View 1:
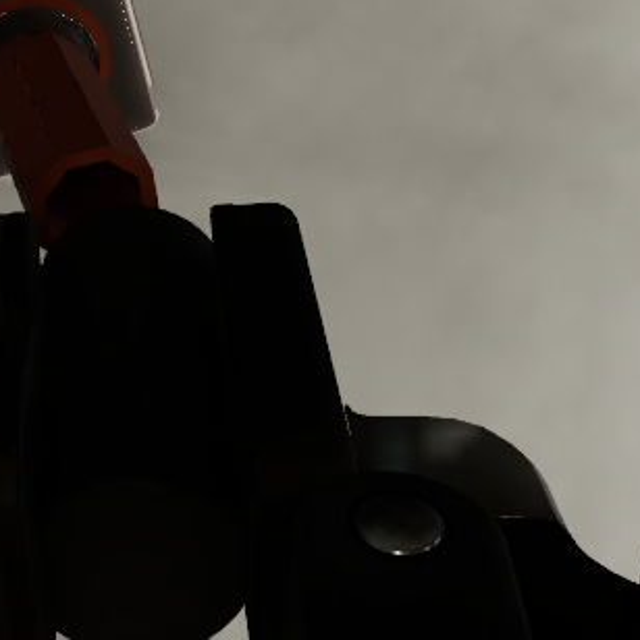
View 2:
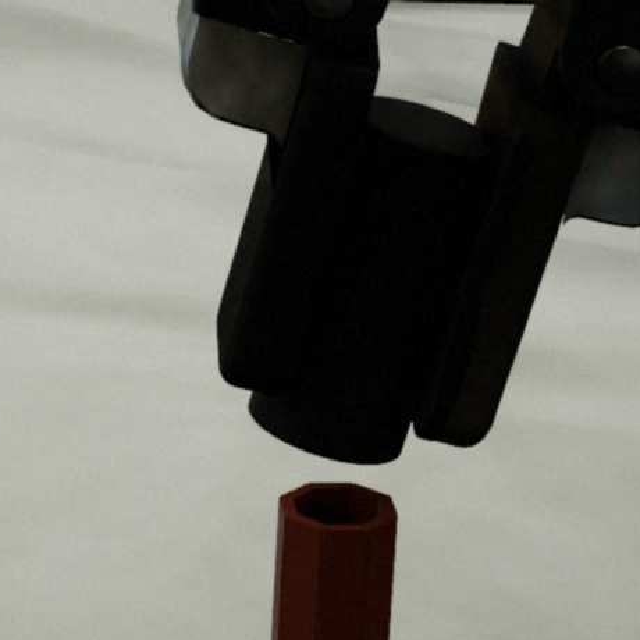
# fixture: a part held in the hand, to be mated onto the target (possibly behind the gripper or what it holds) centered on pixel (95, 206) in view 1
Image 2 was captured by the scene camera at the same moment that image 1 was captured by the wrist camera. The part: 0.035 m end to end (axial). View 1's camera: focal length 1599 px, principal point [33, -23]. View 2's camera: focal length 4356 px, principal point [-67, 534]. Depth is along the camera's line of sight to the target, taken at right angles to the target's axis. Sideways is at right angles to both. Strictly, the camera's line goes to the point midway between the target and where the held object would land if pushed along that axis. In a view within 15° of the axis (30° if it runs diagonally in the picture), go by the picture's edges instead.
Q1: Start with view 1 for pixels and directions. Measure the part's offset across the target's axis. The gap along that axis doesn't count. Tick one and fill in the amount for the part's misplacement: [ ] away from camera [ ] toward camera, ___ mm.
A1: Away from camera, 5 mm
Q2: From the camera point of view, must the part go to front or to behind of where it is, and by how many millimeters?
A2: To front, 5 mm
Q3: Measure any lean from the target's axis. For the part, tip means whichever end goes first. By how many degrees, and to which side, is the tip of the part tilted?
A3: 14° to the right
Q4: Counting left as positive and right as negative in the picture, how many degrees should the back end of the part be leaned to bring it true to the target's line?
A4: -14°
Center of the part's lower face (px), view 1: [133, 283]
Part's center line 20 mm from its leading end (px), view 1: [134, 431]
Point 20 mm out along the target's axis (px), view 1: [150, 323]
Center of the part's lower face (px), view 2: [323, 430]
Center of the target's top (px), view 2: [337, 506]
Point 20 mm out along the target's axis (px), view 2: [348, 330]
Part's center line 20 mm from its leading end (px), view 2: [380, 257]
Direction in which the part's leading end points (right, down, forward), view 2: [-0.26, 0.89, 0.38]
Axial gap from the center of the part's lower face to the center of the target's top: 7 mm
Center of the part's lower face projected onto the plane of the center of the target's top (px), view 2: [320, 487]
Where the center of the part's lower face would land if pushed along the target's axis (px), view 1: [115, 246]
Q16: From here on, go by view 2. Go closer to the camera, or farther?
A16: Closer.
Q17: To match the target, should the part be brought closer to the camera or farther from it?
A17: Closer
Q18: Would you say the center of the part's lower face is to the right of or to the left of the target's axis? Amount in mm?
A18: 2 mm left
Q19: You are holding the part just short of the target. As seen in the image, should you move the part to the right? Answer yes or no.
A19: Yes
